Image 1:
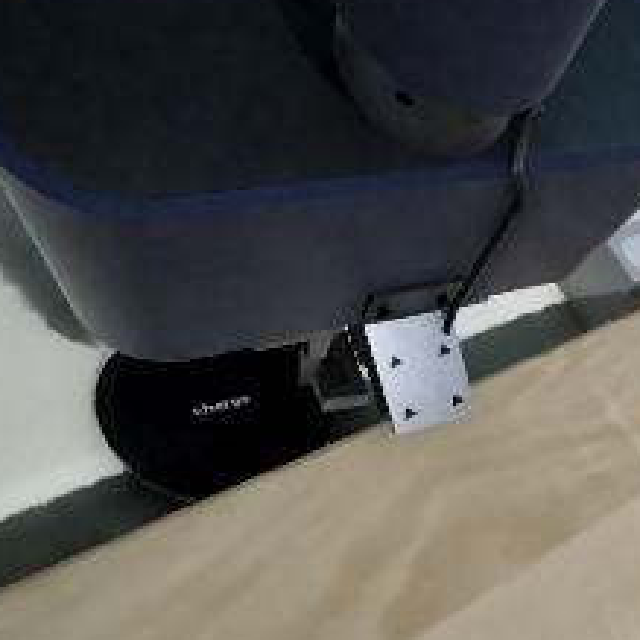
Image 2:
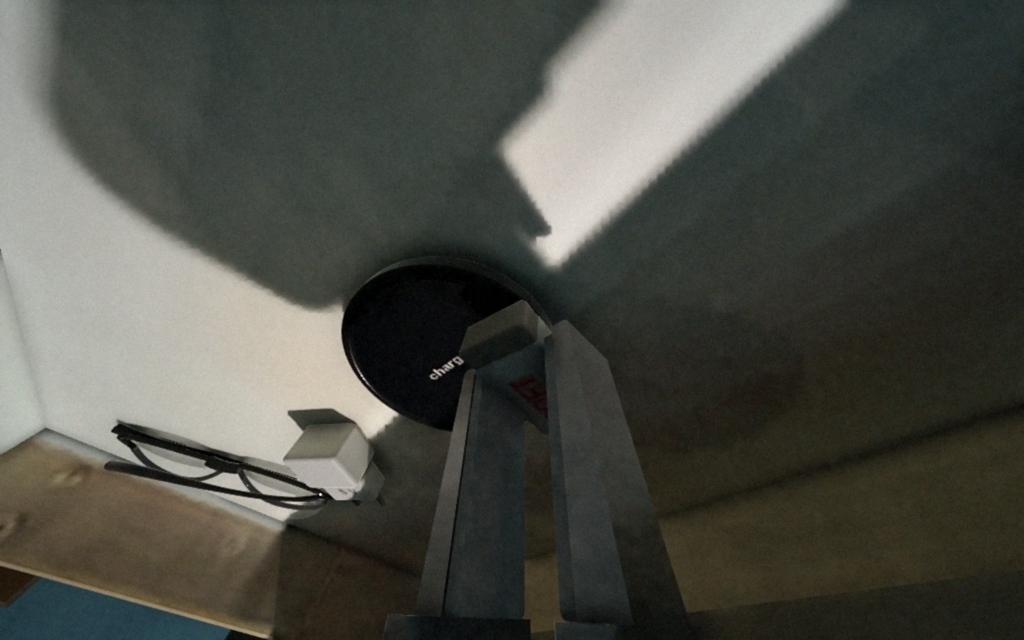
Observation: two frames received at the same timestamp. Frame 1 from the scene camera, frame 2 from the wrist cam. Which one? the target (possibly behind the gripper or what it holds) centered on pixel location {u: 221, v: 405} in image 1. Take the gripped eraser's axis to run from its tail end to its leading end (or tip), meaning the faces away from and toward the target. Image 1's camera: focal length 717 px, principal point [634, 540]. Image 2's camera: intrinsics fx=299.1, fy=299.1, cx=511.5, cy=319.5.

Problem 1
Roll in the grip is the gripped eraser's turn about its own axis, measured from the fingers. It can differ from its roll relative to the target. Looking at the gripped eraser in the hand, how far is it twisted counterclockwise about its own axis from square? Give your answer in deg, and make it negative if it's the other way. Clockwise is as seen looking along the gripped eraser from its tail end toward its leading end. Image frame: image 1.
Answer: -3
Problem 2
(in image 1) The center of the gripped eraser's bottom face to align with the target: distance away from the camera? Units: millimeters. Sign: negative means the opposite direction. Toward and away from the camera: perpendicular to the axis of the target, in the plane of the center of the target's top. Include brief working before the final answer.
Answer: Image 1: leading end at [328, 368], target at [221, 405]
Image 2: leading end at [534, 359], target at [448, 366]
Let g be the gap along the axis, d the offset away from image 1's camera, and s the offset to the right in image 1
s ≈ 39.7 mm
In image 1 it looks 18.1 mm out along the axis: 0.47 g + 0.87 d - 0.1 s = 18.1
In image 2 it looks -10.8 mm out along the axis: 0.72 g - 0.55 d - 0.43 s = -10.8
Solving: g = 19.9 mm, d = 14.6 mm
Answer: -14.6
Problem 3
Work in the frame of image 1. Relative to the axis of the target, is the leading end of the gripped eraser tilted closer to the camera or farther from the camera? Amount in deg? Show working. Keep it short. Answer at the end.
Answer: Leading end at [328, 368]
10 mm back along its center line: [330, 356]
If it were straight, that would be at [330, 355]
The difference has a component of 1.1 px closer to the camera
At about 2.03 px/mm, that's 1.1 / 2.03 = 0.5 mm
Its tail end leans asin(0.5 / 10) = 3° that way, so its leading end points farther from the camera
Answer: 3° farther
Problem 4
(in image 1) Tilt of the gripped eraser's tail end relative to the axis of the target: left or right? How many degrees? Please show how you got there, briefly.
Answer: Leading end at [328, 368]
10 mm back along its center line: [330, 356]
If it were straight, that would be at [330, 355]
The difference has a component of 0.1 px left
At about 2.58 px/mm, that's 0.1 / 2.58 = 0.0 mm
Its tail end leans asin(0.0 / 10) = 0° that way
Answer: 0°
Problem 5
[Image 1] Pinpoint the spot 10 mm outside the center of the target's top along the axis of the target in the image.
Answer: [221, 394]
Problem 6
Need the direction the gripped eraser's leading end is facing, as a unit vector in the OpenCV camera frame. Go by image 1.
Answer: [-0.45, 0.28, 0.85]
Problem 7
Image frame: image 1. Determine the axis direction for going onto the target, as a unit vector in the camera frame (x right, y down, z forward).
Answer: [-0.45, 0.33, 0.83]
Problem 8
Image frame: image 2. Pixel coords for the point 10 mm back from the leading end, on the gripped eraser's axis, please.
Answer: [533, 385]
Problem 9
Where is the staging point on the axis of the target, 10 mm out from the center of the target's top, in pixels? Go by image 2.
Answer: [441, 384]
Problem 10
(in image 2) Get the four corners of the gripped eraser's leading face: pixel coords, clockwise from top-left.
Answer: [465, 328], [522, 295], [597, 387], [544, 406]
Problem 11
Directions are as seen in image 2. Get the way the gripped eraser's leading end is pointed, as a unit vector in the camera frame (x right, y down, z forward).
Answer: [0.10, -0.59, 0.80]
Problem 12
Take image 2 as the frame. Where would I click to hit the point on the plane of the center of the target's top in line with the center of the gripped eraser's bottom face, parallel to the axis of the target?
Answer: [537, 321]
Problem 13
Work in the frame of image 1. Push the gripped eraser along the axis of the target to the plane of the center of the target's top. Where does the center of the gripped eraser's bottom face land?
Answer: [323, 390]
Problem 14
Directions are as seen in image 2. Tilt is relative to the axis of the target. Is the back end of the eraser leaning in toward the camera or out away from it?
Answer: away
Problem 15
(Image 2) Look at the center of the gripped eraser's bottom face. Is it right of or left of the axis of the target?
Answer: Right
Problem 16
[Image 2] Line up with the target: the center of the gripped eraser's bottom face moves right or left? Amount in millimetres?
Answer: 27.6 mm left
